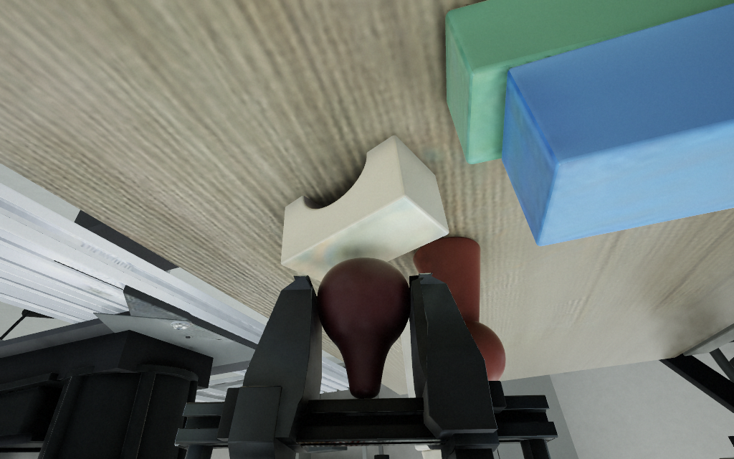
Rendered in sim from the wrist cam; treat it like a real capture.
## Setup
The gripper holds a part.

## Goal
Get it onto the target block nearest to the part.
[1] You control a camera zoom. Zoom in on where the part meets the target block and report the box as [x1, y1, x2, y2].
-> [200, 60, 580, 440]
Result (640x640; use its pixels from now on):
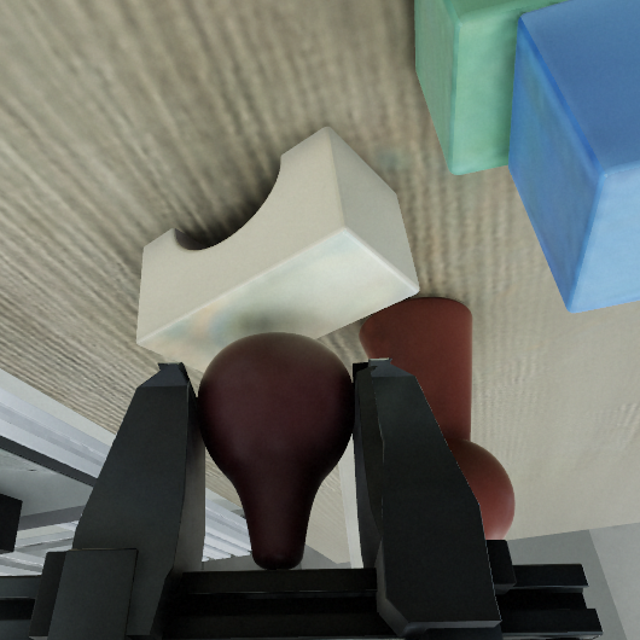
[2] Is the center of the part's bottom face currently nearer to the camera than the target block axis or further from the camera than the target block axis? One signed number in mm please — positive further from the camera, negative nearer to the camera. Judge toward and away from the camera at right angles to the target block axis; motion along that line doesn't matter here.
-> 3.1
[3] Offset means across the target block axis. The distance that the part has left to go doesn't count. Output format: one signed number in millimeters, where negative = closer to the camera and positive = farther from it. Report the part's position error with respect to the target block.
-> 3.1
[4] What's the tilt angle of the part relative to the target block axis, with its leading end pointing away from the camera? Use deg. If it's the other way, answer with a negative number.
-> 7
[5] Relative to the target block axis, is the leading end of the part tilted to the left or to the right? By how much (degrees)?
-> right, 3 degrees
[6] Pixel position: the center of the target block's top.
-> (272, 320)
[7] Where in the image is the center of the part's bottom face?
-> (276, 369)
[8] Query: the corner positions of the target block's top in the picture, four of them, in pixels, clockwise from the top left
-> (133, 345), (346, 229), (423, 293), (222, 383)
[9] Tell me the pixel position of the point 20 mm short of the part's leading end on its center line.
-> (276, 456)
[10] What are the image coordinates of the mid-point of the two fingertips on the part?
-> (276, 384)
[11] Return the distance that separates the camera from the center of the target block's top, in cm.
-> 13.1 cm
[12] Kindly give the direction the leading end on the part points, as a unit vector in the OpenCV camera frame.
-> [-0.01, -0.75, 0.66]
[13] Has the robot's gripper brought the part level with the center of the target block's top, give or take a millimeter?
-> no
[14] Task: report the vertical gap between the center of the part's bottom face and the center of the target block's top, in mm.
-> 10.7 mm
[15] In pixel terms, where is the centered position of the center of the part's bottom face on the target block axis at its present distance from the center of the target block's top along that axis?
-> (275, 363)
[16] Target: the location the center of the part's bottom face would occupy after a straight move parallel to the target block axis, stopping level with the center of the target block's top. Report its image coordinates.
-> (272, 327)
